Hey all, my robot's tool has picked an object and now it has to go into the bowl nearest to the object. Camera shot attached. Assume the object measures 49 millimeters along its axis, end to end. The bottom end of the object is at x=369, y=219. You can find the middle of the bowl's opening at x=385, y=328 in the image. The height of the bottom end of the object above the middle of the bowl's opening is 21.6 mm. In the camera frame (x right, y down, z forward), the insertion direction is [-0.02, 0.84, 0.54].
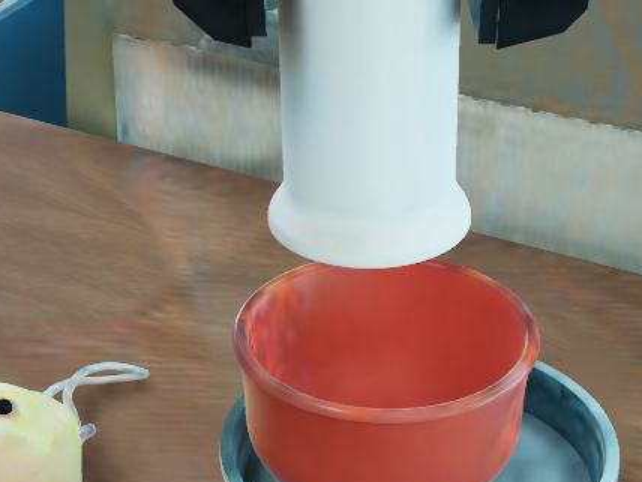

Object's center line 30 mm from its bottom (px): x=369, y=25
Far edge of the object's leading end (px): x=370, y=173
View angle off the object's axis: 62 deg
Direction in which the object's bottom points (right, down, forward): [0.00, 0.85, 0.53]
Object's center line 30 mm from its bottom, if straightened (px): x=373, y=26
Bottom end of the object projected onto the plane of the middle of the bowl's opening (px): x=366, y=345
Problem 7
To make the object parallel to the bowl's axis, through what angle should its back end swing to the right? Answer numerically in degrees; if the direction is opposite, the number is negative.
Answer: 1
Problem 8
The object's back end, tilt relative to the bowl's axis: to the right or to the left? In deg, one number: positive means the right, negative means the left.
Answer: -1
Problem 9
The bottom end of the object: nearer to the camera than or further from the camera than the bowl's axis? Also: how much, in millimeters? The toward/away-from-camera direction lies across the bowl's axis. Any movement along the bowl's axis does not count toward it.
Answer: Nearer, 5.0 mm
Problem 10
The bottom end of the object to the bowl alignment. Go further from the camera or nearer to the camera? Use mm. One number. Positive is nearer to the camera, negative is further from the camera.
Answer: -5.0
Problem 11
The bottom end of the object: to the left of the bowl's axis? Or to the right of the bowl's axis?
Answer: Left
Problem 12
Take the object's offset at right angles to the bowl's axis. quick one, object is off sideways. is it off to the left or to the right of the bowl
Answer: to the left
